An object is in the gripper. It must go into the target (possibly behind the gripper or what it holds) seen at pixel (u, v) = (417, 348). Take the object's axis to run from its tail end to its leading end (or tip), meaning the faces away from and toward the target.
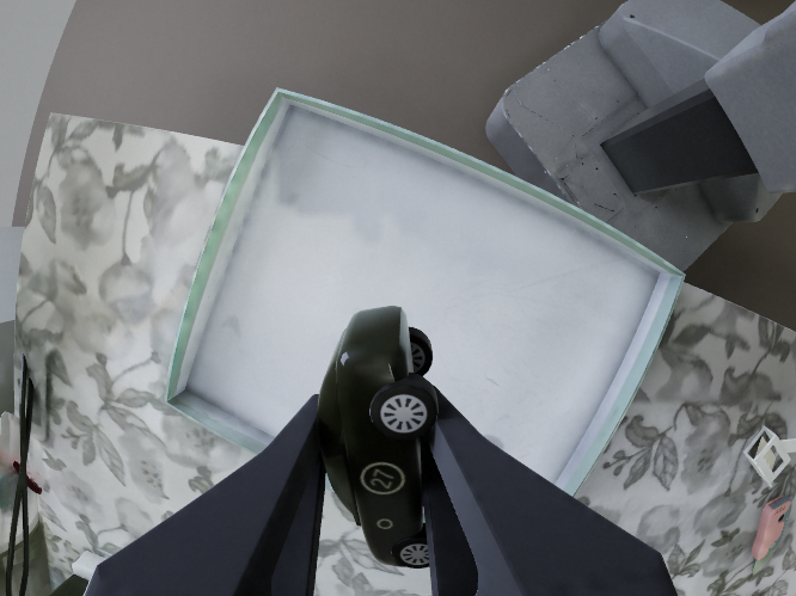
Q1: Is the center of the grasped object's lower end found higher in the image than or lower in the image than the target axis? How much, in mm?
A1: higher, 14.9 mm

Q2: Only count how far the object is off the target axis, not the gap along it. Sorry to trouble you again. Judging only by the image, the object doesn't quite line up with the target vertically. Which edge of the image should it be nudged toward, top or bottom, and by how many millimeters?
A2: Bottom, 14.9 mm

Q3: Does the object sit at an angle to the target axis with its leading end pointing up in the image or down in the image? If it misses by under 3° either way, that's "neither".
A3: up
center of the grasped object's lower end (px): [402, 419]
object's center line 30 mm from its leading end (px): [399, 491]
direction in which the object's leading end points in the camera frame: [0.11, -0.29, 0.95]

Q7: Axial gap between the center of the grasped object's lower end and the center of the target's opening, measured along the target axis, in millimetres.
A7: Hard to tell when looking along the axis: roughly 137 to 165 mm. A side view would help.
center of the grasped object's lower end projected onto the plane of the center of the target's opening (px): [407, 324]
